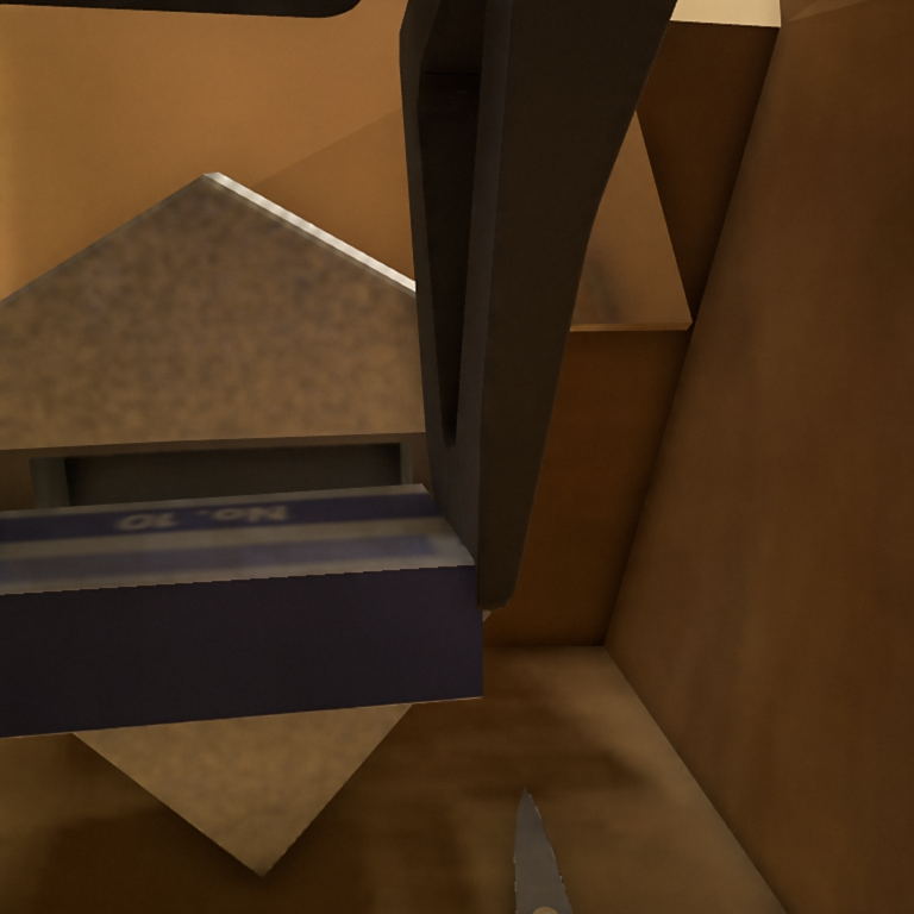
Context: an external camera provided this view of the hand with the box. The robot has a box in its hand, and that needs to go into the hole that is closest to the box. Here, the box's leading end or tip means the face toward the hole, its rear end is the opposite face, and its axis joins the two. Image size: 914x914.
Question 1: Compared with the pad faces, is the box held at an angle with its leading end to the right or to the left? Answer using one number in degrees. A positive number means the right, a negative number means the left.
3

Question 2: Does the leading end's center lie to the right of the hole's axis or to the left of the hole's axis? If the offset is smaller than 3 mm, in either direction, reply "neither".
neither

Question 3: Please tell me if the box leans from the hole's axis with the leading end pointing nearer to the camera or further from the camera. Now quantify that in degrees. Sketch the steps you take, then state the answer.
If it were straight, the box would be seen about 24° from end-on
It's seen about 20° from end-on
Its rear end leans 24 - 20 = 4° nearer to the camera, so its leading end points further from the camera
Final answer: Further, 4°

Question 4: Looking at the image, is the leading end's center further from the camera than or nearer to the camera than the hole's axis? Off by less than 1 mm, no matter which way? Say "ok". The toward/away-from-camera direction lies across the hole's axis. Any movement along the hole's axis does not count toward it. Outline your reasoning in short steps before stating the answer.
Leading end at (209, 552), hole at (230, 497)
Gap along the axis ≈ 26.3 mm
Pushed straight in, it lands at (226, 476)
Its miss has a component of 20.1 px nearer to the camera
Scale that way ≈ 6.78 px/mm
Offset = 20.1 / 6.78 = 3.0 mm
Final answer: Nearer

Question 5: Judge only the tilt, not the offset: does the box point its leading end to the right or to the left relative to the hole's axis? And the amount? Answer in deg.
Right, 2°

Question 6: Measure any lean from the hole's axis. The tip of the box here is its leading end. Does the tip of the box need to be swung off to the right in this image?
No.

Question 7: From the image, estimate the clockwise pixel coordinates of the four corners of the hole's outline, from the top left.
(28, 457), (412, 438), (413, 533), (43, 558)

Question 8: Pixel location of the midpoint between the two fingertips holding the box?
(180, 633)

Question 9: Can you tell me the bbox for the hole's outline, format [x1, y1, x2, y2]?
[28, 438, 413, 558]

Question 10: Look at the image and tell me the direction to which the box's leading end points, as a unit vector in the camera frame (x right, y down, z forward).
[-0.16, -0.23, 0.96]

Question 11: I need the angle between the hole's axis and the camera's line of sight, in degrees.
20°

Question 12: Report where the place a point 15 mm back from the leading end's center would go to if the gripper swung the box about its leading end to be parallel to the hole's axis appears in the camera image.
(195, 614)

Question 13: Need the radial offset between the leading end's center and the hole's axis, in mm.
3.2 mm
